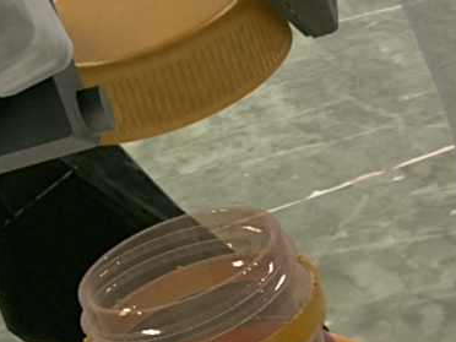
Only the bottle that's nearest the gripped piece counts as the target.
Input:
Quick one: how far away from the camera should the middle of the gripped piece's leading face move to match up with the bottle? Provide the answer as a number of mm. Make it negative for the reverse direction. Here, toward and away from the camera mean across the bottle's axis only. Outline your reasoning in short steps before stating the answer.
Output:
Bottom at (167, 76), bottle at (178, 258)
Gap along the axis ≈ 29.7 mm
Pushed straight on, it lands at (230, 242)
Its miss has a component of 4.0 px nearer to the camera
Scale that way ≈ 2.44 px/mm
Offset = 4.0 / 2.44 = 1.6 mm
So: 1.6

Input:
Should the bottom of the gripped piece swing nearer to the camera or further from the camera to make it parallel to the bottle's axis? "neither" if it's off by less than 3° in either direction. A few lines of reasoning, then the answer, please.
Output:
Bottom at (167, 76)
10 mm back along its center line: (146, 19)
If it were straight, that would be at (145, 17)
The difference has a component of 1.5 px nearer to the camera
At about 1.96 px/mm, that's 1.5 / 1.96 = 0.8 mm
Its tail end leans asin(0.8 / 10) = 5° that way, so its bottom points further from the camera
So: nearer
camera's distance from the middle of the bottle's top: 37.1 cm
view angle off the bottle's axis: 67°
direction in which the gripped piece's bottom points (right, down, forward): [0.33, 0.81, 0.48]
